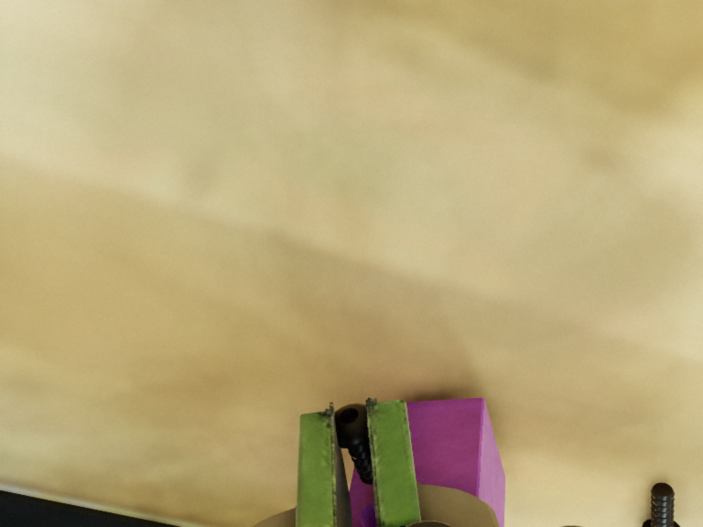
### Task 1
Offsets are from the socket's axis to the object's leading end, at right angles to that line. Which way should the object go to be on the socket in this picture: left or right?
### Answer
left
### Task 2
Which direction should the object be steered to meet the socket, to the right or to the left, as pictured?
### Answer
It should be steered to the left.
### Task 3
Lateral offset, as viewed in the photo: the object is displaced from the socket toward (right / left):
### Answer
Right
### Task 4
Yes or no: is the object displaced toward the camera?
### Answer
No
